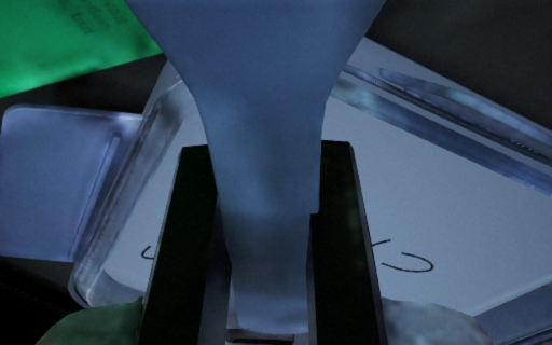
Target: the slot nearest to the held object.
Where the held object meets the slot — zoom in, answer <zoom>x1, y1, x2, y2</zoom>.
<zoom>150, 135, 360, 345</zoom>
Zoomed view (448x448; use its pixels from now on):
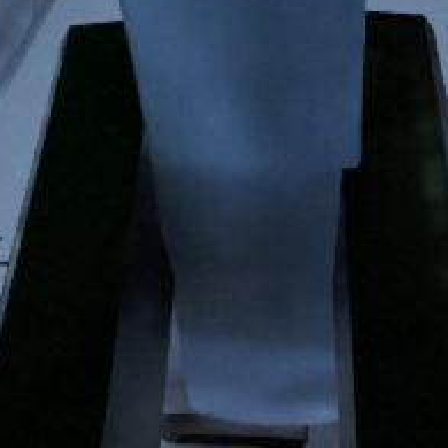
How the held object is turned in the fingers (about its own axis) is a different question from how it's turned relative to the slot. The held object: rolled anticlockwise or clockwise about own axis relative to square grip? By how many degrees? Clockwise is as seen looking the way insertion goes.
clockwise, 4°
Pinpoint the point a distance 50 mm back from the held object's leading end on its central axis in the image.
(258, 286)
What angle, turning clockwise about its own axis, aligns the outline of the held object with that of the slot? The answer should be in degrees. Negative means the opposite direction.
-1
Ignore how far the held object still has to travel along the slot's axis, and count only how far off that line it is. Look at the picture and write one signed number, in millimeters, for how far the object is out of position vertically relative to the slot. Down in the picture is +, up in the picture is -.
-0.8 mm
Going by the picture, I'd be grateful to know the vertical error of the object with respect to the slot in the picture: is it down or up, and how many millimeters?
Up, 0.8 mm
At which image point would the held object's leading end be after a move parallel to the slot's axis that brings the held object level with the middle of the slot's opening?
(270, 423)
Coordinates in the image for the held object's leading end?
(269, 414)
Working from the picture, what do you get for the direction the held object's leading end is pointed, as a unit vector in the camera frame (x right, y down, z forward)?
[0.02, 0.47, 0.88]
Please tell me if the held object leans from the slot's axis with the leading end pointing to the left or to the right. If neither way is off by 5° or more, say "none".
none
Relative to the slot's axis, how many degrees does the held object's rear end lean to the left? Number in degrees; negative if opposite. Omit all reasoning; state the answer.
0
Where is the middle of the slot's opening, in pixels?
(234, 429)
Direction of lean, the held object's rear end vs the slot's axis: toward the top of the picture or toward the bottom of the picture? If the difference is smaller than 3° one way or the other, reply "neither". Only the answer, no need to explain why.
up
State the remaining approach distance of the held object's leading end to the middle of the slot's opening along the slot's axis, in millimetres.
Unclear from nearly end-on: roughly 0 to 16 mm. A look from the side would settle it.
